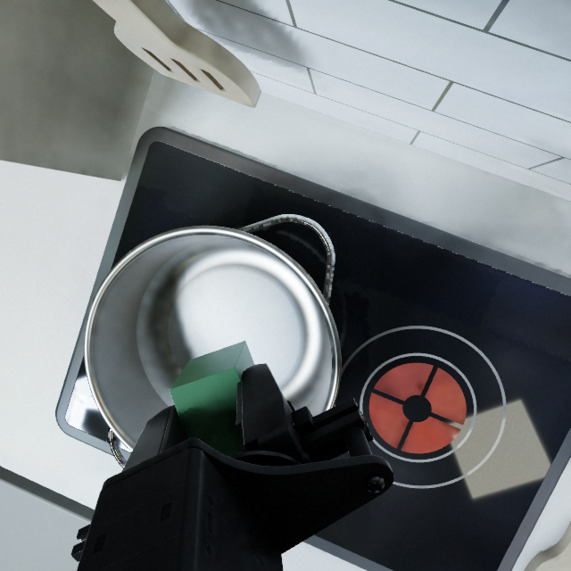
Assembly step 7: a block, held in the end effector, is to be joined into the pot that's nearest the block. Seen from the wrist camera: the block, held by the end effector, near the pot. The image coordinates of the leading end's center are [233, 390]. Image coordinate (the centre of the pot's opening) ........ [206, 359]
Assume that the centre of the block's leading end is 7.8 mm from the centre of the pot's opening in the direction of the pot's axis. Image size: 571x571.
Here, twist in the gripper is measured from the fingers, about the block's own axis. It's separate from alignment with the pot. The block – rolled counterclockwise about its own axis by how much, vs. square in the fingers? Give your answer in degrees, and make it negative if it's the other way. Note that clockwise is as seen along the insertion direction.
-7.6

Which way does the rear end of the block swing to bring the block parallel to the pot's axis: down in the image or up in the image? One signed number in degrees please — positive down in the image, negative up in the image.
-1.3

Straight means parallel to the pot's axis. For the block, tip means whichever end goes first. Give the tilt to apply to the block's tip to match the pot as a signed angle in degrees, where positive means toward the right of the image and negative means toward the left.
+7.5°

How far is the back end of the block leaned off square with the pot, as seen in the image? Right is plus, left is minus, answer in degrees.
7.5°

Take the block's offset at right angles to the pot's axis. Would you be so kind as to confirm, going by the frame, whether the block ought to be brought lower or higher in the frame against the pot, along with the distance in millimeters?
Higher, 10.9 mm

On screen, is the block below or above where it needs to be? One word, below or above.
below

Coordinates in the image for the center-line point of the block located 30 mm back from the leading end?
[223, 419]

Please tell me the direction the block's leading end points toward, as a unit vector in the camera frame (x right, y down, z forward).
[0.02, -0.15, 0.99]

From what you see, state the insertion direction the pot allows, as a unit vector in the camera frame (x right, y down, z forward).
[0.15, -0.12, 0.98]

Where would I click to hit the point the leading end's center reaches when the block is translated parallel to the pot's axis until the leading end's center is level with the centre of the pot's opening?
[237, 384]
